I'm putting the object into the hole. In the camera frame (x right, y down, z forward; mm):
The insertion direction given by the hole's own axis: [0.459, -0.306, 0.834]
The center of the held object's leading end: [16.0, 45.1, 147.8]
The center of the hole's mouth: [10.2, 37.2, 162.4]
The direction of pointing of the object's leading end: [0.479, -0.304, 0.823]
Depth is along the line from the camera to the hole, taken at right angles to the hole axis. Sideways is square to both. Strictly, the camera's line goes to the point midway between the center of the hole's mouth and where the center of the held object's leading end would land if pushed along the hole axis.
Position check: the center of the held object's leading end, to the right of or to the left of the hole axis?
right

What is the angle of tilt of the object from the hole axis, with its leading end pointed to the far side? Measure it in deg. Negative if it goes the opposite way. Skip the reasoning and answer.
-0.8

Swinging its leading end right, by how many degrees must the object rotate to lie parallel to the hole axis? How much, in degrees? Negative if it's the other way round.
-1.1
